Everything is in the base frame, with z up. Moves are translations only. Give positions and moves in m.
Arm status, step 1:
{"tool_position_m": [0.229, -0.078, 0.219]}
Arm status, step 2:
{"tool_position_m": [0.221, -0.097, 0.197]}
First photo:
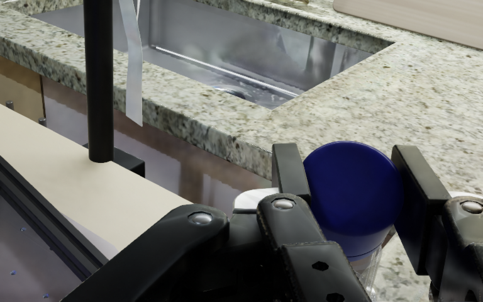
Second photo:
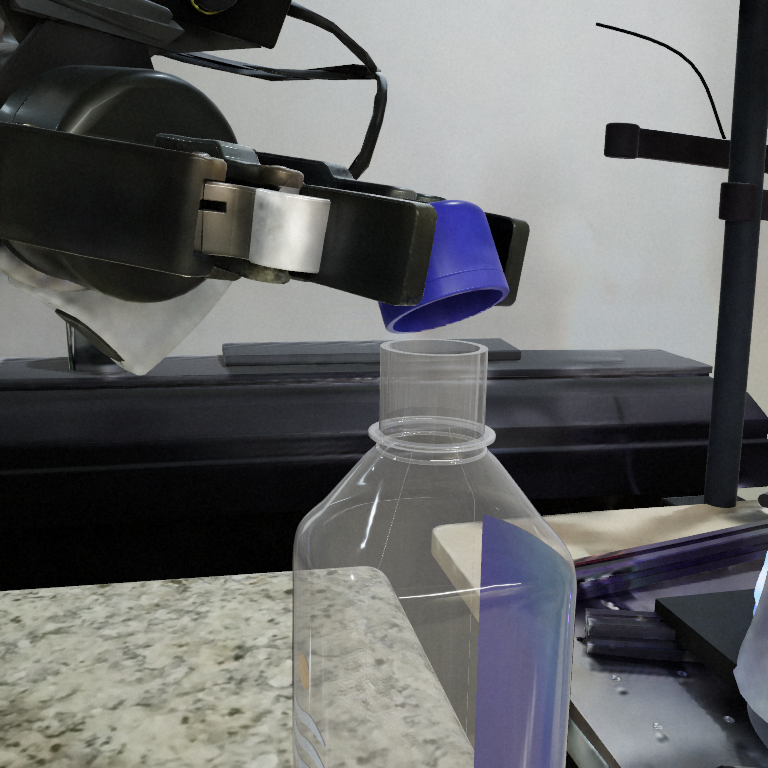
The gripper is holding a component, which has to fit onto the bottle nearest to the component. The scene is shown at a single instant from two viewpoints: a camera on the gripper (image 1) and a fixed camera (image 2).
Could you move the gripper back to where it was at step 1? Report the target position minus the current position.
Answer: [0.008, 0.019, 0.022]
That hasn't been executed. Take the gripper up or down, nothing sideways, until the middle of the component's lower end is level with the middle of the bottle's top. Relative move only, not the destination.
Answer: [0.000, 0.000, -0.008]
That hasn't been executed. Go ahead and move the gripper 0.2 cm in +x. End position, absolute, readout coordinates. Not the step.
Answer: [0.223, -0.097, 0.197]
